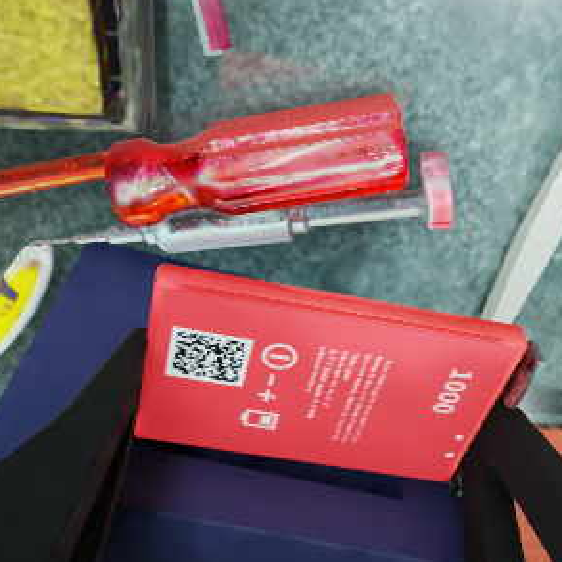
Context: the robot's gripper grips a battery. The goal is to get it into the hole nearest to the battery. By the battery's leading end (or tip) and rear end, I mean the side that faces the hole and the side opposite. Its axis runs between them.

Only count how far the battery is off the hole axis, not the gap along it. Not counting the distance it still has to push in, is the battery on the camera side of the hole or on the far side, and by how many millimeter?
On the far side, 2.6 mm.

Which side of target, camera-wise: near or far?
Far.

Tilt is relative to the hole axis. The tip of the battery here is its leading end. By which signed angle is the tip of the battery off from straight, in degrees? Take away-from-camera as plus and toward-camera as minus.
+7°

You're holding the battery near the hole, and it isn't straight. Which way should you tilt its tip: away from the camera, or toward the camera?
toward

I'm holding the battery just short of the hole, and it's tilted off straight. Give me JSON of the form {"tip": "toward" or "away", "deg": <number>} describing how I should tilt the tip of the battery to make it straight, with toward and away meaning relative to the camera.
{"tip": "toward", "deg": 7}

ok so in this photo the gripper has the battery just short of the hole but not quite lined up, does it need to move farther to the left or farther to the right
farther to the left

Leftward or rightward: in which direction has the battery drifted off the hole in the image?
Rightward
